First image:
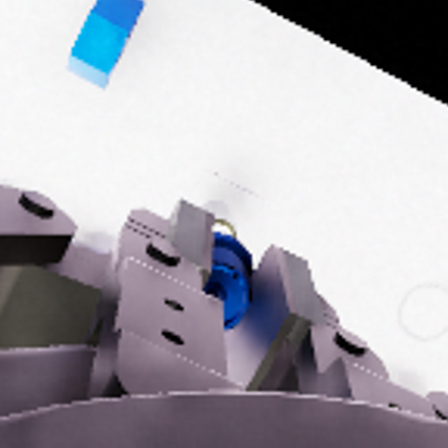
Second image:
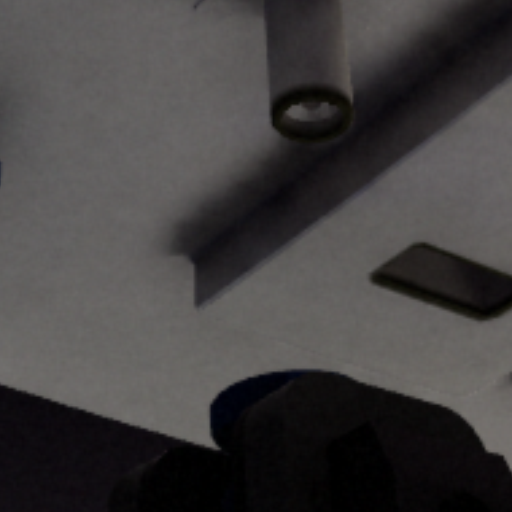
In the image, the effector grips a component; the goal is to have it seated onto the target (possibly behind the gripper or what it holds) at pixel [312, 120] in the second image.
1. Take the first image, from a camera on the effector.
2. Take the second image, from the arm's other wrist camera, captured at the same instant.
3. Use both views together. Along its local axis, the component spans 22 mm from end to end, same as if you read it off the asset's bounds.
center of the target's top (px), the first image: (217, 239)
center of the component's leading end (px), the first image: (216, 266)
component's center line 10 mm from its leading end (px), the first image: (214, 287)
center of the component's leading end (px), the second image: (288, 399)
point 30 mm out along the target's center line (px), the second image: (329, 387)
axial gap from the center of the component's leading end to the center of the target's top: 31.0 mm
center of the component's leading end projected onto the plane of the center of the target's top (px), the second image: (276, 122)
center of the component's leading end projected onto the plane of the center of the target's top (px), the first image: (213, 222)

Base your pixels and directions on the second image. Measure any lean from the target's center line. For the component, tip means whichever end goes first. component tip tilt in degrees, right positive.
-3

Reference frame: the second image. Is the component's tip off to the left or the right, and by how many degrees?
The left, 3°

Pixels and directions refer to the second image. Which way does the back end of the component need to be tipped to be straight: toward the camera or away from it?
The back end needs to be tipped toward the camera.

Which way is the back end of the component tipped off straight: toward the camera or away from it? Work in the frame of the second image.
The back end is tipped away from the camera.

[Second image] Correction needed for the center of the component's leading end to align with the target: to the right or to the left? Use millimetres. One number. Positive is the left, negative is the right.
-3.6

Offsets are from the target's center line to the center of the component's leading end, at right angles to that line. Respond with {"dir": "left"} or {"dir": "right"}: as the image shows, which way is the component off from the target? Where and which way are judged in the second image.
{"dir": "left"}

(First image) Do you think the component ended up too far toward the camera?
Yes

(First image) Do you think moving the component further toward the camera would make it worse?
Yes
